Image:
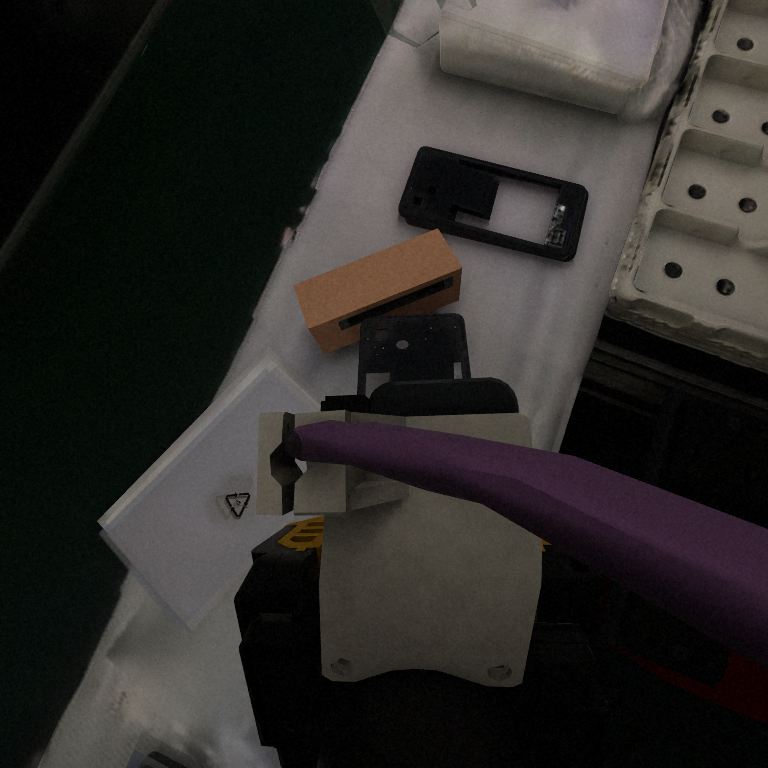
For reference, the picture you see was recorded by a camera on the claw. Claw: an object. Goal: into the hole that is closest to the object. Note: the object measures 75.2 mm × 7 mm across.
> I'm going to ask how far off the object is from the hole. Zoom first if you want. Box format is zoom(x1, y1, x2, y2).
zoom(320, 220, 510, 410)
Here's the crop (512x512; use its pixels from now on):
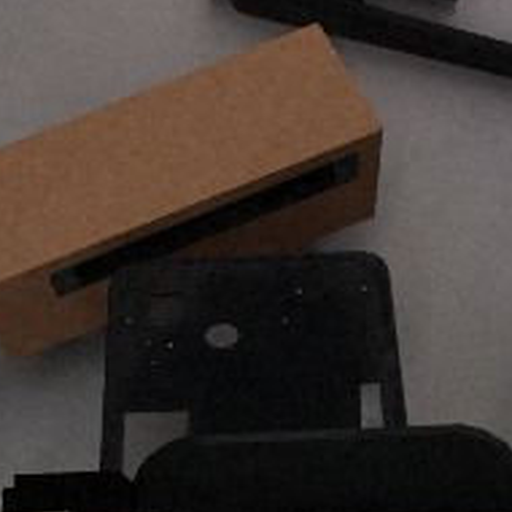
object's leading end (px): (246, 261)
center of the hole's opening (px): (206, 225)
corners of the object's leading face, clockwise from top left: (119, 259), (376, 246), (374, 263), (123, 275)
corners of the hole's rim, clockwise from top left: (72, 267), (335, 162), (334, 185), (80, 287)
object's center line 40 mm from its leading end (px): (250, 387)
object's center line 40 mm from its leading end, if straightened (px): (307, 380)
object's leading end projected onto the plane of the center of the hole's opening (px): (225, 218)

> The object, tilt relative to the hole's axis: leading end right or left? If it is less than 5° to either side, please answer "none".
right

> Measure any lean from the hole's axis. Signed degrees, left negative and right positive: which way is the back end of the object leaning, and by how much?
-20°

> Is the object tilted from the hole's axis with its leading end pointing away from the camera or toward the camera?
away

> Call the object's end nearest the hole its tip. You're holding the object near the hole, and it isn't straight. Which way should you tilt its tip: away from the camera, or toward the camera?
toward

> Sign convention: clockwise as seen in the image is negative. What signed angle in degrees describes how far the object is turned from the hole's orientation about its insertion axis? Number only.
-3

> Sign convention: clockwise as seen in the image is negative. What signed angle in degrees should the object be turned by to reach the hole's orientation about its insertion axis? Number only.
3
